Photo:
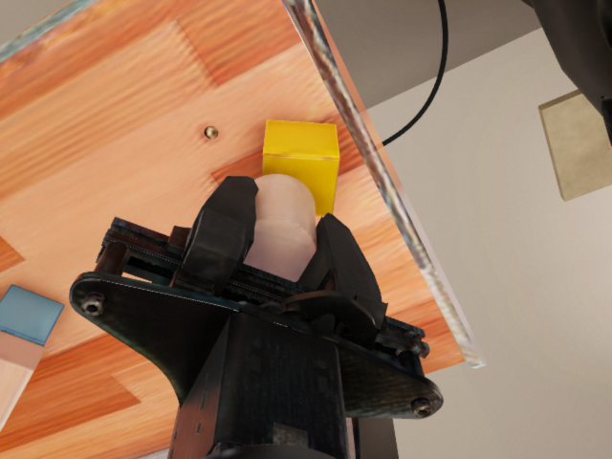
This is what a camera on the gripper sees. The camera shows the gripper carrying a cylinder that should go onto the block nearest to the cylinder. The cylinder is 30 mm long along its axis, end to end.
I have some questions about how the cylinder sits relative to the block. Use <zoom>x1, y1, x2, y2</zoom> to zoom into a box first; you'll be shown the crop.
<zoom>180, 100, 380, 300</zoom>
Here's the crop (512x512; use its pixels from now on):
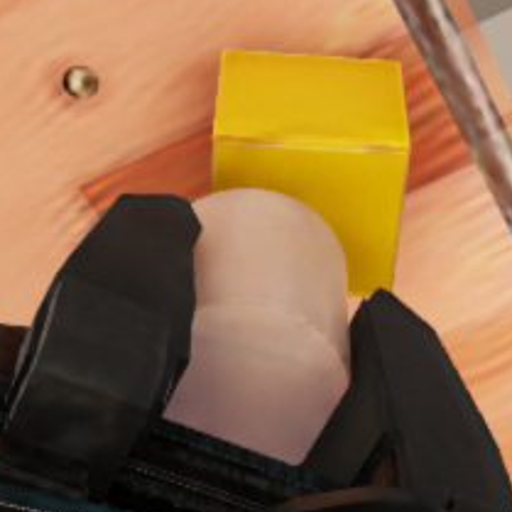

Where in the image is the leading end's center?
[249, 272]

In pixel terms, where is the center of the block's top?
[305, 222]

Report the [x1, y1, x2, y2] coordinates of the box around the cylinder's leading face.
[152, 187, 346, 350]

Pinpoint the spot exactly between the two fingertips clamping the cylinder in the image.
[249, 312]

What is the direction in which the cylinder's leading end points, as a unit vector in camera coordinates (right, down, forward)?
[-0.01, -0.57, 0.82]

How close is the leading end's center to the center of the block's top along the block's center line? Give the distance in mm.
7.0 mm

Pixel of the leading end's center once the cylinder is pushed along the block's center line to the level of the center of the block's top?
[251, 246]

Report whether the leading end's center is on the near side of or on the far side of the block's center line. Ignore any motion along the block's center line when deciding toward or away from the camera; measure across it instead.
far side

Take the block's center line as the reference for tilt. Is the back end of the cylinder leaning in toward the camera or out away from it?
toward

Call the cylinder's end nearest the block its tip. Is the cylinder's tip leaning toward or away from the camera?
It's leaning away from the camera.
